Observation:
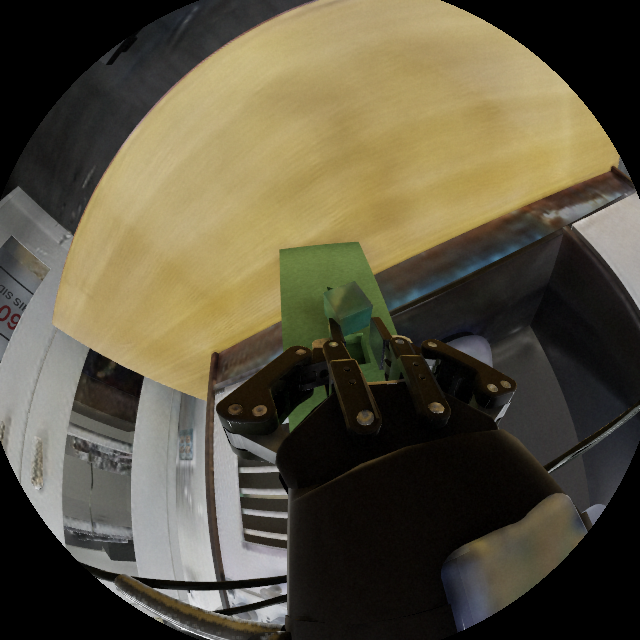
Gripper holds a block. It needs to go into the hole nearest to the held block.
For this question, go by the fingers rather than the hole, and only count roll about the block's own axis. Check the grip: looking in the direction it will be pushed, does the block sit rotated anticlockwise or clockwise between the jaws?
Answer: It sits rotated anticlockwise between the jaws.
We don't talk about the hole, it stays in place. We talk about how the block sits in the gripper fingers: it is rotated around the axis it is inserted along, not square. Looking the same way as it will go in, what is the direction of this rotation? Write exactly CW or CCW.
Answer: CCW
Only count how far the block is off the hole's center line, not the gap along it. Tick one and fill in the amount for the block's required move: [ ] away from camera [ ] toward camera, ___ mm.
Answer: Toward camera, 16.1 mm
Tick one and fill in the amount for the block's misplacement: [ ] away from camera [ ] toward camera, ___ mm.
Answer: Away from camera, 16.1 mm
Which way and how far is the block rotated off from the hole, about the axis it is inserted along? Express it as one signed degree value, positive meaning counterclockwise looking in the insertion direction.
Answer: +16°
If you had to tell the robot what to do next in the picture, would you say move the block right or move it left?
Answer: I'd say move it right.
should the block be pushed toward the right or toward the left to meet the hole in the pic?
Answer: toward the right
